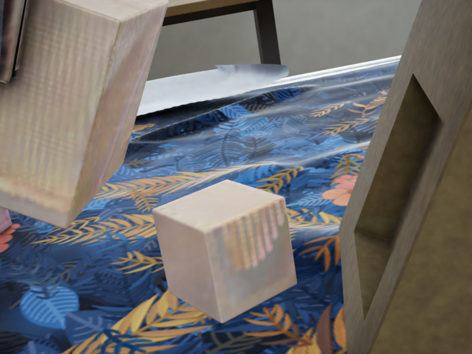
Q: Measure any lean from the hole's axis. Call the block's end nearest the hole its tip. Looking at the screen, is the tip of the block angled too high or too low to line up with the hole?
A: Too low

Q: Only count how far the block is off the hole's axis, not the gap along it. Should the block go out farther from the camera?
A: Yes

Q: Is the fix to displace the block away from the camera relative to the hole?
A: Yes

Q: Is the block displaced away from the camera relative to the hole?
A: No
